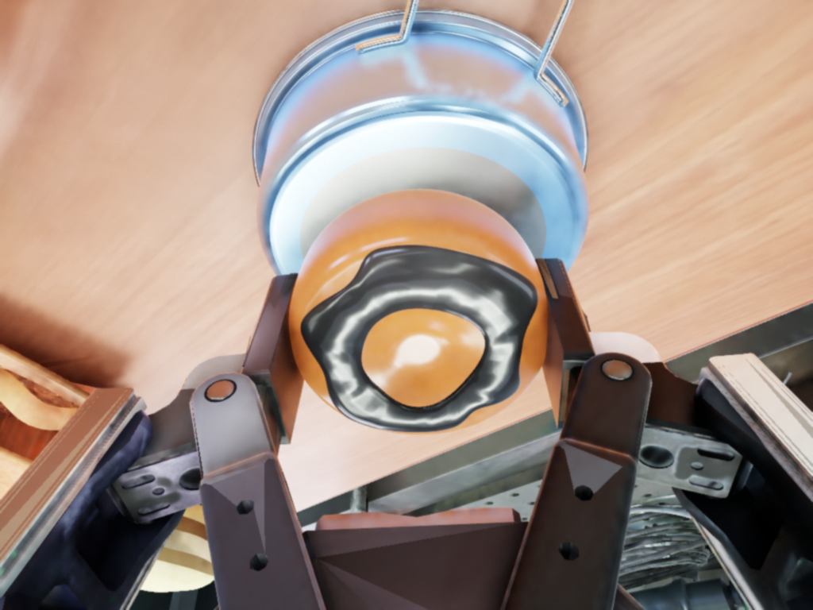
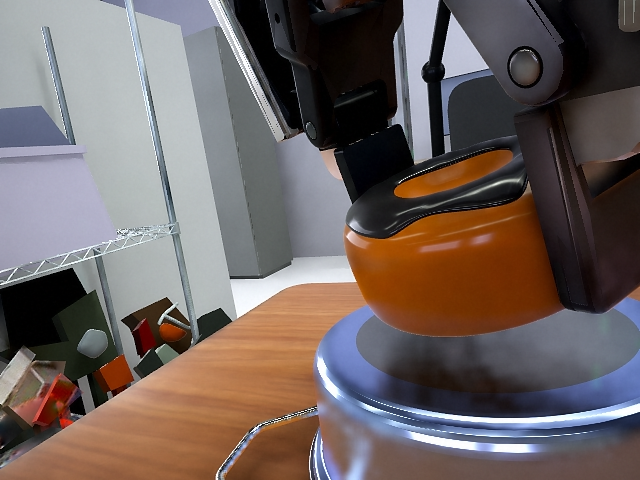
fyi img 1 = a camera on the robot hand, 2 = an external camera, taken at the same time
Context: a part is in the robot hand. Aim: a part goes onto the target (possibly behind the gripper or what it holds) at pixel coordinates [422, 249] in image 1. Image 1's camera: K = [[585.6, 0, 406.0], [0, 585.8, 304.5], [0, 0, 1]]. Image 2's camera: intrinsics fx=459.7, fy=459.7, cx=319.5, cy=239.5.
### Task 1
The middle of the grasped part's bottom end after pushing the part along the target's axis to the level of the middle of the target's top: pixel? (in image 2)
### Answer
[489, 328]
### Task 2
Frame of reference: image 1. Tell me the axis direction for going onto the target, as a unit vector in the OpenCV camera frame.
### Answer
[-0.01, -0.77, 0.63]
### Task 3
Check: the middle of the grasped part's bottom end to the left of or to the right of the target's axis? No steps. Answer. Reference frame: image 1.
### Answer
Left
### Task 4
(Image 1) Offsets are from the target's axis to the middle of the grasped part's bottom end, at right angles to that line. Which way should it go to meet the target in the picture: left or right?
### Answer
Right
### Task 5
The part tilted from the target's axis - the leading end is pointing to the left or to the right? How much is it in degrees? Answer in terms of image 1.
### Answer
1° right
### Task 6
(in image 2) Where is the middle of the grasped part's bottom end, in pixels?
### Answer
[484, 271]
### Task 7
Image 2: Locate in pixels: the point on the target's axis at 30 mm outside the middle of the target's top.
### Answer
[473, 210]
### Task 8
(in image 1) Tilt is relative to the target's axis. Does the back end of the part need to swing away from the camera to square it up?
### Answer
Yes
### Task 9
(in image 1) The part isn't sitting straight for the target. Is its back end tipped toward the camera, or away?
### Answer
Toward
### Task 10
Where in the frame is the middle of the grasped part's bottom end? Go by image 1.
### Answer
[418, 291]
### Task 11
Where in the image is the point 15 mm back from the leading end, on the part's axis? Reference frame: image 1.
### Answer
[419, 328]
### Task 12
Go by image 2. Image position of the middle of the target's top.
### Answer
[484, 326]
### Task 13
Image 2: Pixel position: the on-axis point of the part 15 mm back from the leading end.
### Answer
[466, 216]
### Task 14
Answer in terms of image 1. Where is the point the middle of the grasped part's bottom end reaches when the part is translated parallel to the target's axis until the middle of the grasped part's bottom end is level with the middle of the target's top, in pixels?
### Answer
[417, 250]
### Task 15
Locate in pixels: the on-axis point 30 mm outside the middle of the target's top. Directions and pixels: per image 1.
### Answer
[426, 339]
